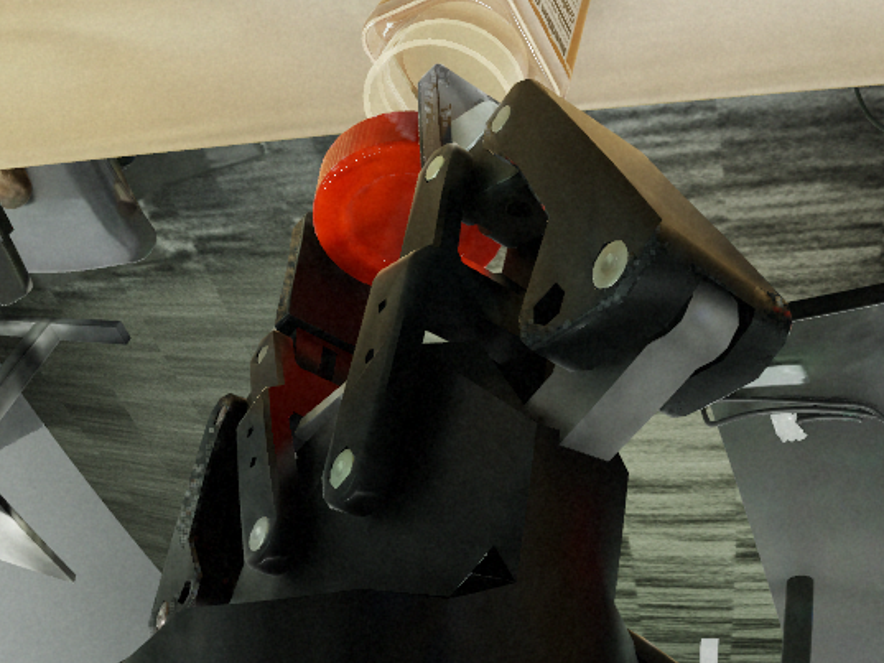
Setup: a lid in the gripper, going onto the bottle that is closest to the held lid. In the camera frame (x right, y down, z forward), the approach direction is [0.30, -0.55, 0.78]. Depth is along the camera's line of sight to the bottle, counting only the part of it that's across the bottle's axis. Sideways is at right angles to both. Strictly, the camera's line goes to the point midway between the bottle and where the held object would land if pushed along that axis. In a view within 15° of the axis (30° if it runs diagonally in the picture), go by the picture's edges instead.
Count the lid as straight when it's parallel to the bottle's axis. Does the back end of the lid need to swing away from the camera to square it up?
Yes

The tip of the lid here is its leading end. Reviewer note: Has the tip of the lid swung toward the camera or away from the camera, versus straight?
The tip has swung 6° away from the camera.

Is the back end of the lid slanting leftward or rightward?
It slants rightward.

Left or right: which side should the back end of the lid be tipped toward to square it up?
Left

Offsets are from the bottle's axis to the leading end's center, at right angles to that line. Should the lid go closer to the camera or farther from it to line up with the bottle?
Closer

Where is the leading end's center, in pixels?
[412, 187]

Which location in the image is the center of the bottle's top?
[439, 110]

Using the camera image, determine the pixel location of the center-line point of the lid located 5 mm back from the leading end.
[411, 200]

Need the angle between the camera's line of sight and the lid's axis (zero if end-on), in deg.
36°

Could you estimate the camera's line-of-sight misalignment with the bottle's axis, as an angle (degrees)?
34°

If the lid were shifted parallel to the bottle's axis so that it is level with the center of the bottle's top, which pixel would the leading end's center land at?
[420, 170]

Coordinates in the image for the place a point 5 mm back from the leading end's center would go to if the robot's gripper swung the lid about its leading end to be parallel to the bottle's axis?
[406, 200]
